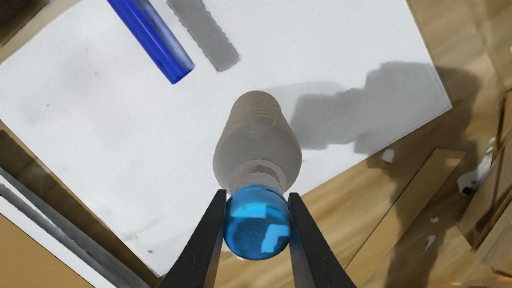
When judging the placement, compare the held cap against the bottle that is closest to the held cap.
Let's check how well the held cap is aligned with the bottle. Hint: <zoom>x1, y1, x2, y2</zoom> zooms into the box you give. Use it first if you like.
<zoom>180, 130, 320, 270</zoom>
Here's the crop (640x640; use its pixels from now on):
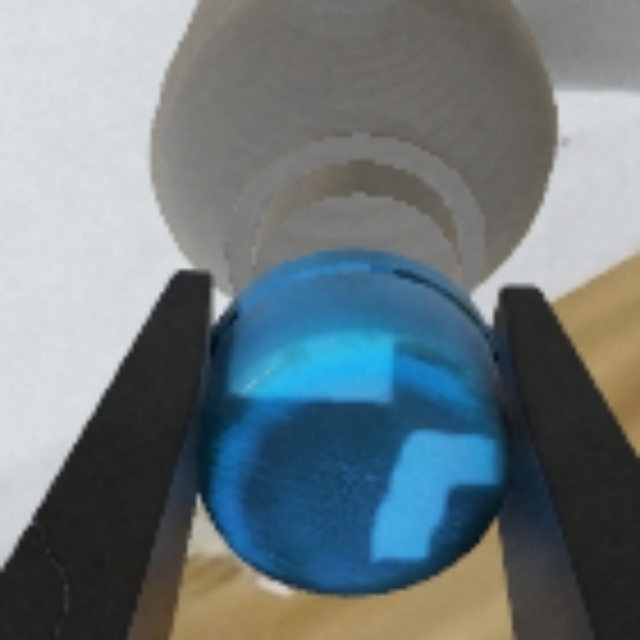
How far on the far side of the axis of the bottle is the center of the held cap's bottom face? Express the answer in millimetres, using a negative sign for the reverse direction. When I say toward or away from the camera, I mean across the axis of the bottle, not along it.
-2.6
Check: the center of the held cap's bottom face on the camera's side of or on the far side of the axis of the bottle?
Camera's side
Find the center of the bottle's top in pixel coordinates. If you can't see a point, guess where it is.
[356, 289]
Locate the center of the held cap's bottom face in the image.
[350, 381]
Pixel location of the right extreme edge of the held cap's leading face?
[499, 368]
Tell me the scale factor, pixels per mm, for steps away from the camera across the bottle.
7.2
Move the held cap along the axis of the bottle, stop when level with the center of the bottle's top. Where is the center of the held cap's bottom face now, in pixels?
[341, 272]
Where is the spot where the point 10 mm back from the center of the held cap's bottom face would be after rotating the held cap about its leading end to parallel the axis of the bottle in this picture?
[354, 436]
